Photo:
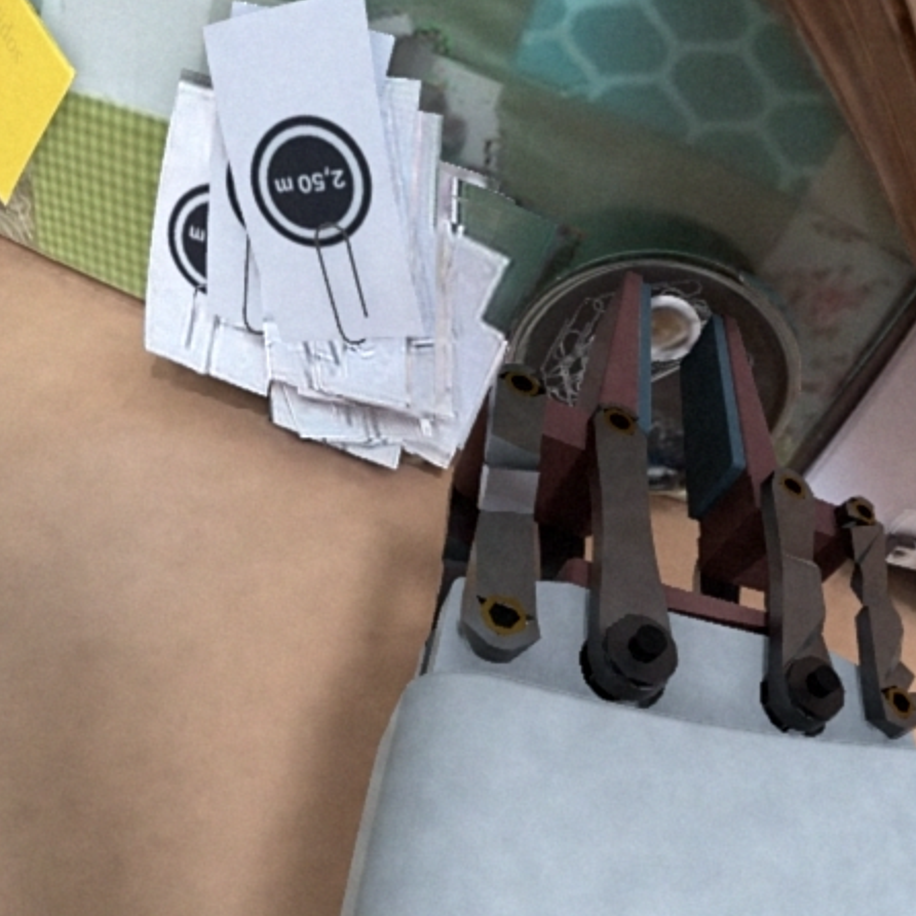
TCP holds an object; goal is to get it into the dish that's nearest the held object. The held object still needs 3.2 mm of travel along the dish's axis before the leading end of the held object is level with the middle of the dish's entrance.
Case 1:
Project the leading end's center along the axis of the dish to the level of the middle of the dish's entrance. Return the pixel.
[663, 320]
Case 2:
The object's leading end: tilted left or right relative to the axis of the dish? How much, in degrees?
0°
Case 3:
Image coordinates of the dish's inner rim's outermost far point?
[655, 490]
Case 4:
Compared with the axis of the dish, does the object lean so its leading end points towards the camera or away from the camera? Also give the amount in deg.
Away, 1°
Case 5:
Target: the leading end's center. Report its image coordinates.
[664, 327]
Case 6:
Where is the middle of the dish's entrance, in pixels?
[653, 391]
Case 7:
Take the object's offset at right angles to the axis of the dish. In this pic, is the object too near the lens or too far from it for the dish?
Too near
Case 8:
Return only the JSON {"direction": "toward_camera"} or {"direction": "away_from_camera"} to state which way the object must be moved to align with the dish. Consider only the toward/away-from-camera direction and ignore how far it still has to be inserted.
{"direction": "away_from_camera"}
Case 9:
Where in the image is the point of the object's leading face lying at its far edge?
[664, 356]
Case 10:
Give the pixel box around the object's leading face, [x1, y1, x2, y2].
[628, 295, 699, 356]
